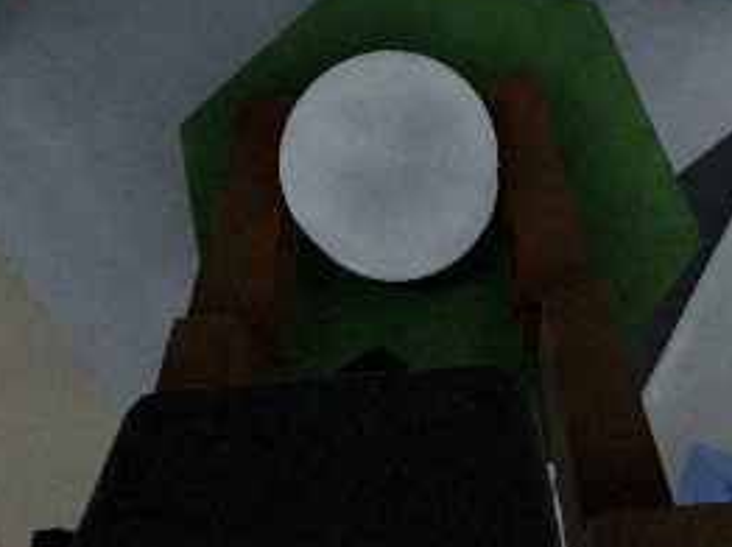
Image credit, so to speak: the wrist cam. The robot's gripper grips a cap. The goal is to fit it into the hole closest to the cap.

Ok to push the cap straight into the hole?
No. Swing the cap's tail end 4° toward the top of the picture, pivoting on its leading end. Shift the cap 3.9 mm right. Then slide it straight in.

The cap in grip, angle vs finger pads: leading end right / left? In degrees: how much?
0°

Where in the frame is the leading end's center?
[397, 174]

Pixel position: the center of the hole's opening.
[426, 179]

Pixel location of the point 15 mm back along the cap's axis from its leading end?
[387, 153]

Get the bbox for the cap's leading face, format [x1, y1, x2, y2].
[297, 78, 498, 281]

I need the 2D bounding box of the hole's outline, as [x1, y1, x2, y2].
[321, 80, 534, 292]

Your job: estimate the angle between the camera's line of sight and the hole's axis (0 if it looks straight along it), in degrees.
15°

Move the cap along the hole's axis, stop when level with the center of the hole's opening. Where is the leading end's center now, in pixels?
[402, 186]

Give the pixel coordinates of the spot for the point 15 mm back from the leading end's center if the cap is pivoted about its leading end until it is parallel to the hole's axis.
[385, 145]
